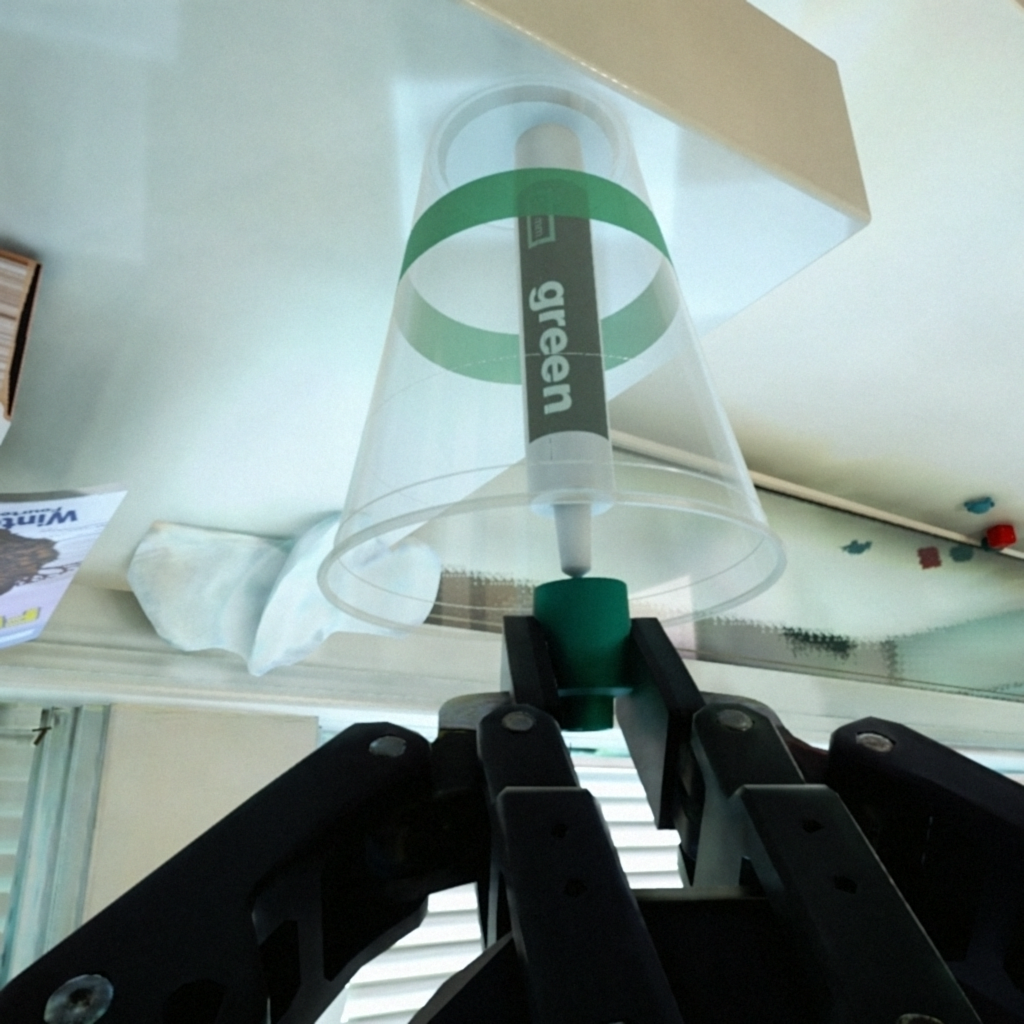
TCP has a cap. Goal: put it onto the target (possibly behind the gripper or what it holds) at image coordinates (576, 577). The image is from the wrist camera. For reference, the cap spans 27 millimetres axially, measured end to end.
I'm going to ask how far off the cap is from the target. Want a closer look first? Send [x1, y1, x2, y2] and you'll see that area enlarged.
[490, 530, 710, 750]
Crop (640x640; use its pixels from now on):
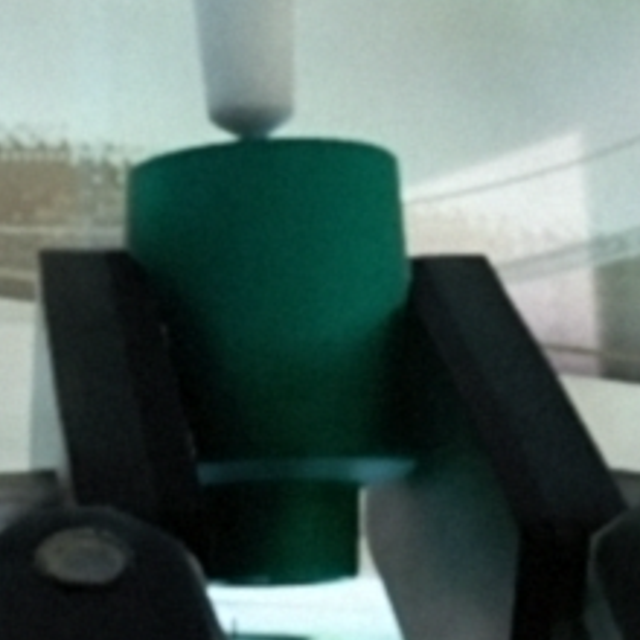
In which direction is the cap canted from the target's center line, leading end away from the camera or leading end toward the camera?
toward
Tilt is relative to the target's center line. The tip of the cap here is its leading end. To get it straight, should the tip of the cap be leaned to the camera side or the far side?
Lean it 4° to the far side.
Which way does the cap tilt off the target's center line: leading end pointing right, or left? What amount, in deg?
right, 2 deg
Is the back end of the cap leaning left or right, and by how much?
Left, 2°
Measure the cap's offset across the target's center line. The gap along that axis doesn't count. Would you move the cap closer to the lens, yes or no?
No
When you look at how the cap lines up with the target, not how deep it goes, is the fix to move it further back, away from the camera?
Yes
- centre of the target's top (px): (252,137)
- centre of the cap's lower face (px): (260,162)
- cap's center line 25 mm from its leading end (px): (274,548)
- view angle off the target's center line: 73 deg
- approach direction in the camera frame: [-0.03, -0.93, 0.37]
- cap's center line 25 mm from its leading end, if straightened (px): (284,544)
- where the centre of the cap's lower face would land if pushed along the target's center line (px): (257,129)
